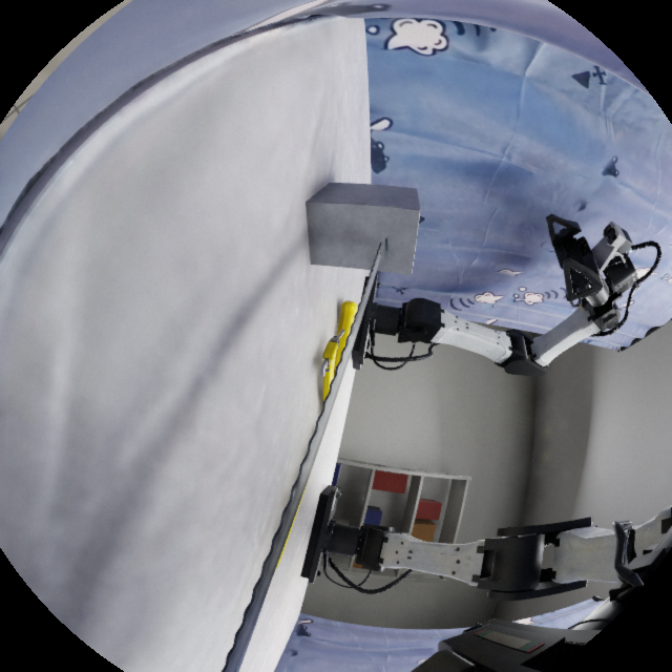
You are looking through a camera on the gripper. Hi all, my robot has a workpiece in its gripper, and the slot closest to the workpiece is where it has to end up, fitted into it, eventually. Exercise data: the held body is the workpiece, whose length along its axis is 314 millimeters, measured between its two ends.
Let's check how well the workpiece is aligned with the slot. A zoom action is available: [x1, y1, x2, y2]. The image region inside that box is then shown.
[330, 190, 440, 300]
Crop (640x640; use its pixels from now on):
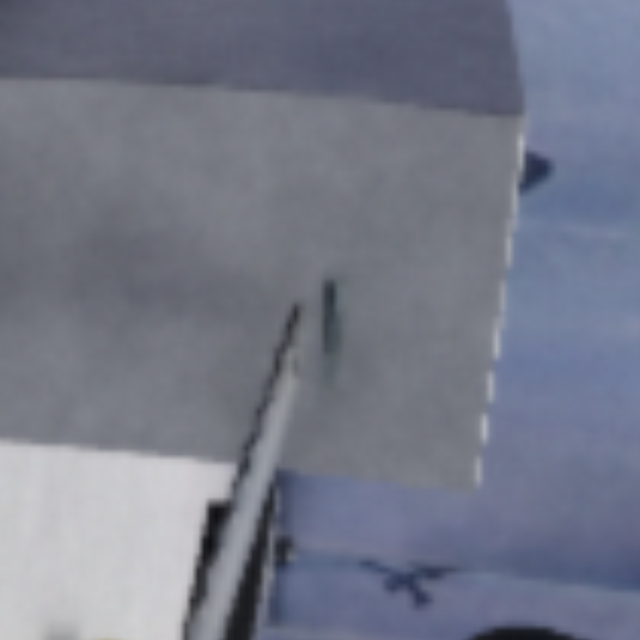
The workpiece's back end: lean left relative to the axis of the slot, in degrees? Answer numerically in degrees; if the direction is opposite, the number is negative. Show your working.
Leading end at (302, 332)
50 mm back along its center line: (220, 586)
If it were straight, that would be at (245, 598)
The difference has a component of 27.1 px left
At about 12.86 px/mm, that's 27.1 / 12.86 = 2.1 mm
Its back end leans asin(2.1 / 50) = 2° that way, so its leading end points right
So: 2
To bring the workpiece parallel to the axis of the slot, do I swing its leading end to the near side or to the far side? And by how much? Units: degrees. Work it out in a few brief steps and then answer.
If it were straight, the workpiece would be seen about 25° from end-on
It's seen about 25° from end-on
Its back end leans 25 - 25 = 0°
So: 0°
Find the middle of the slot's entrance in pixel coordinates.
(330, 332)
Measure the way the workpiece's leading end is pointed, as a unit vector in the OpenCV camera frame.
[0.27, -0.66, 0.70]
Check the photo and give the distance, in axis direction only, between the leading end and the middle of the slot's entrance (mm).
2.1
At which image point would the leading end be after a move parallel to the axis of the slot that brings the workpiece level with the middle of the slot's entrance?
(304, 324)
